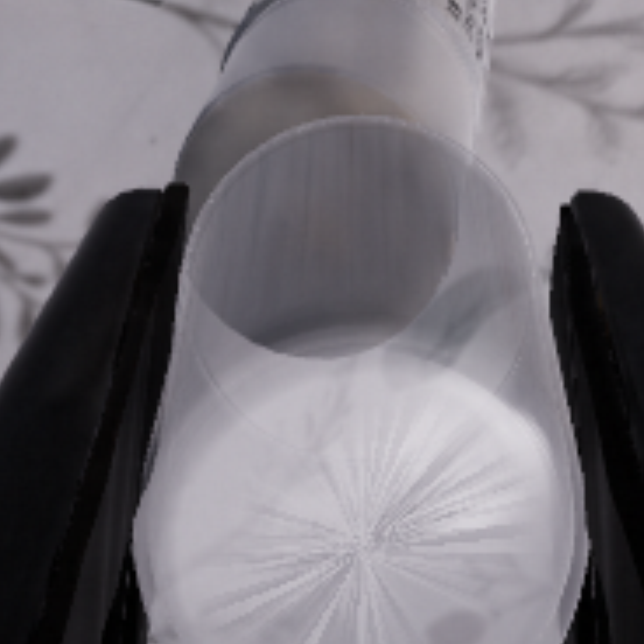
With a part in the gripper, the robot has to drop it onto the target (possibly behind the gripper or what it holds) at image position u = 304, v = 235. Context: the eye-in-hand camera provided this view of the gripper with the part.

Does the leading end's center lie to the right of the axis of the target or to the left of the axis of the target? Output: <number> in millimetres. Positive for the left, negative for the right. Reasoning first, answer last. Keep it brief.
Leading end at (360, 291), target at (304, 235)
Gap along the axis ≈ 6.7 mm
Pushed straight on, it lands at (372, 243)
Its miss has a component of 67.6 px to the right
Scale that way ≈ 13.03 px/mm
Offset = 67.6 / 13.03 = 5.2 mm
Final answer: -5.2

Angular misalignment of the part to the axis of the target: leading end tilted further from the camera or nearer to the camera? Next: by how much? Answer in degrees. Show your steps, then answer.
Leading end at (360, 291)
20 mm back along its center line: (361, 483)
If it were straight, that would be at (314, 483)
The difference has a component of 14.3 px nearer to the camera
At about 16.43 px/mm, that's 14.3 / 16.43 = 0.9 mm
Its back end leans asin(0.9 / 20) = 3° that way, so its leading end points further from the camera
Final answer: 3° further

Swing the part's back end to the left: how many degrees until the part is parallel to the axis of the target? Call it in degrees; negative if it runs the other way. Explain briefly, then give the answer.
Leading end at (360, 291)
20 mm back along its center line: (361, 483)
If it were straight, that would be at (314, 483)
The difference has a component of 45.7 px to the right
At about 17.43 px/mm, that's 45.7 / 17.43 = 2.6 mm
Its back end leans asin(2.6 / 20) = 7° that way, so its leading end points to the left
Final answer: +7

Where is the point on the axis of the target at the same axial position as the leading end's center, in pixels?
(288, 282)
